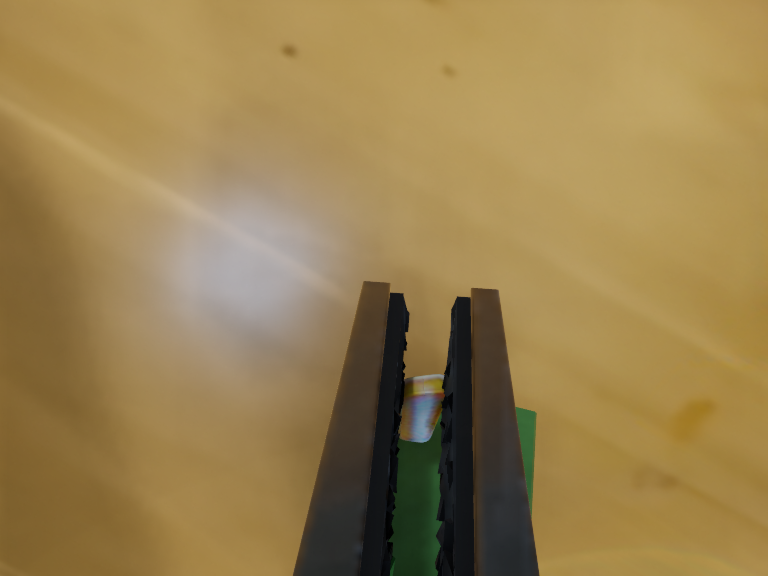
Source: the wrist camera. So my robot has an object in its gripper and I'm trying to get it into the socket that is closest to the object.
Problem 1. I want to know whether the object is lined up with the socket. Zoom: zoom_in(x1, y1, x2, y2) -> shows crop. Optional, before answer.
zoom_in(240, 276, 540, 576)
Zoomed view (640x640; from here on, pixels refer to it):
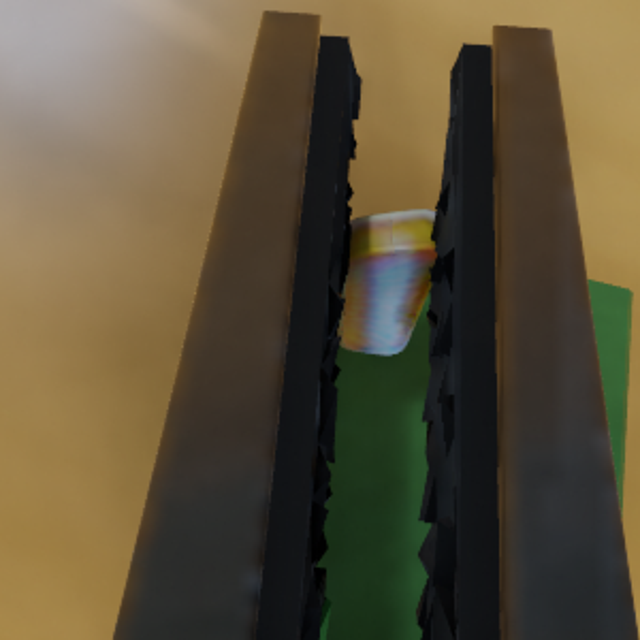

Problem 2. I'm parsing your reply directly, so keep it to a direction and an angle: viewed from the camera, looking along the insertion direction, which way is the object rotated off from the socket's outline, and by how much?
counterclockwise 11°

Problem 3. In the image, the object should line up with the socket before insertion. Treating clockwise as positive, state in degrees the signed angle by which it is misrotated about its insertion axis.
-11°

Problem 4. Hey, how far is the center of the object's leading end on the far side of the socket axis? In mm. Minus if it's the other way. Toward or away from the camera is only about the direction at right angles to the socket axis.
8.2

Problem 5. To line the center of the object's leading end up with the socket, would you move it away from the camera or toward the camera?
Toward

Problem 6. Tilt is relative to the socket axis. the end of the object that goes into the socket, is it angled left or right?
right

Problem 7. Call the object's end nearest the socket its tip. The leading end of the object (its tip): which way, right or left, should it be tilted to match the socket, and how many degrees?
Left, 4°

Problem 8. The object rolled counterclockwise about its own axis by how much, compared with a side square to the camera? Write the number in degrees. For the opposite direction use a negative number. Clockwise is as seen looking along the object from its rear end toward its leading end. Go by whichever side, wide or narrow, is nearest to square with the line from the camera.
15

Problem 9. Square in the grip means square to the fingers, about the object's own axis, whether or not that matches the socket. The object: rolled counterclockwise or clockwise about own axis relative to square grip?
Counterclockwise

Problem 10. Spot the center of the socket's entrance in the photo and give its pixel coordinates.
(280, 614)

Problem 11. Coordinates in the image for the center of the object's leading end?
(369, 343)

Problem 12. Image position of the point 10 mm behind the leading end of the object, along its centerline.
(389, 267)

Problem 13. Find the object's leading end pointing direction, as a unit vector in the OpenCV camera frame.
[-0.12, 0.68, 0.72]

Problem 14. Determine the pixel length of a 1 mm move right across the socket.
11.7

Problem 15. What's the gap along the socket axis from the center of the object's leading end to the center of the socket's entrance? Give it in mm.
30.2 mm

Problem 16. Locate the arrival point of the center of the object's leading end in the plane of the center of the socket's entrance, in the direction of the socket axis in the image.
(298, 528)
